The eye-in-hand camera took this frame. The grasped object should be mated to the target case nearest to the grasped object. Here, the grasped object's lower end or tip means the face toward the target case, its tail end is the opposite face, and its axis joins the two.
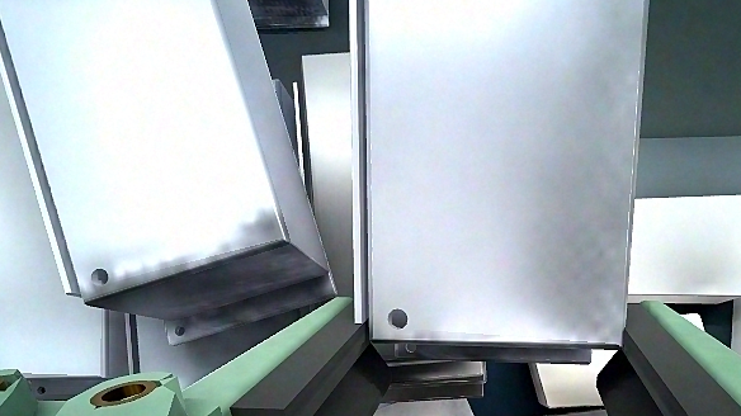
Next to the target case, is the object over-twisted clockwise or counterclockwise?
clockwise

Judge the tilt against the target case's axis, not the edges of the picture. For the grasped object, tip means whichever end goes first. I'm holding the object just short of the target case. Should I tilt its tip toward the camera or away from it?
Toward the camera.

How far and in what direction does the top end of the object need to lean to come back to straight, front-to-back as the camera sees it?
8° away from the camera

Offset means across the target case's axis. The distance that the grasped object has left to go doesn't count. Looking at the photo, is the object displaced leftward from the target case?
No

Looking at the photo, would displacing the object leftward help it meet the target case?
Yes

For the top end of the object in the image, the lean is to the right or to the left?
left

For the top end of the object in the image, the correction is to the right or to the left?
right

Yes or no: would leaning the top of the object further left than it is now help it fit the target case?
no
